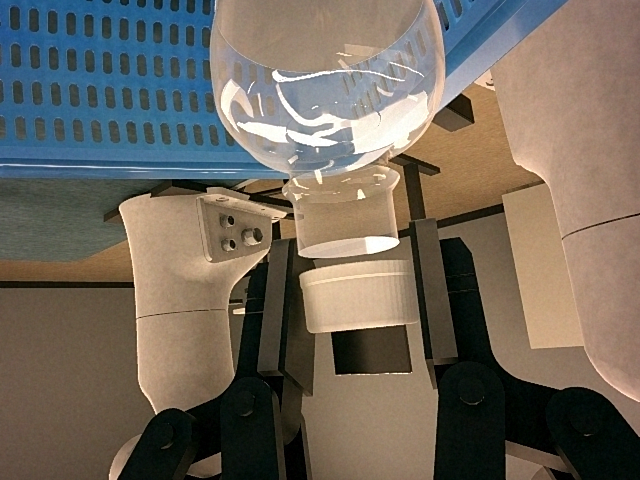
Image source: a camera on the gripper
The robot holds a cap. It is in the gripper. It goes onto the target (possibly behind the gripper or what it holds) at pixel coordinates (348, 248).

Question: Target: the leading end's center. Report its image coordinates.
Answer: (357, 270)
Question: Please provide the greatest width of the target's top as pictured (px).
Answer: 100
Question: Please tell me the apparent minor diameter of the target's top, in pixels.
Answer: 17
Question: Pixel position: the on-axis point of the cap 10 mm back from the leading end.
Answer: (361, 308)
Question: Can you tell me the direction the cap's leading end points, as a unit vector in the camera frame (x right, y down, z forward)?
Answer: [-0.10, -0.98, 0.19]
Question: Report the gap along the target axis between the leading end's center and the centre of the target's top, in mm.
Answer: 5
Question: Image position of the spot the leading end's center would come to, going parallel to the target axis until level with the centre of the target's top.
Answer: (355, 252)
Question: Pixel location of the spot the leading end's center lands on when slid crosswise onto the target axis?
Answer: (350, 266)
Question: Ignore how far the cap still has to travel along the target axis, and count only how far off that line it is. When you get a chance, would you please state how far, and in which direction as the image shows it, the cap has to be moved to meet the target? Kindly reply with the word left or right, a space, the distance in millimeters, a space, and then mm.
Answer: left 2 mm
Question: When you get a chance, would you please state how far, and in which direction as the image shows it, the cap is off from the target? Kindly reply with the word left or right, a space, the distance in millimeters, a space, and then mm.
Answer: right 2 mm
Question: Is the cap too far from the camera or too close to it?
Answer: Too far from the camera, by 8 mm.
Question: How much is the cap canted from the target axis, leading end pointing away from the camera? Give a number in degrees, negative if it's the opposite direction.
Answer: 0
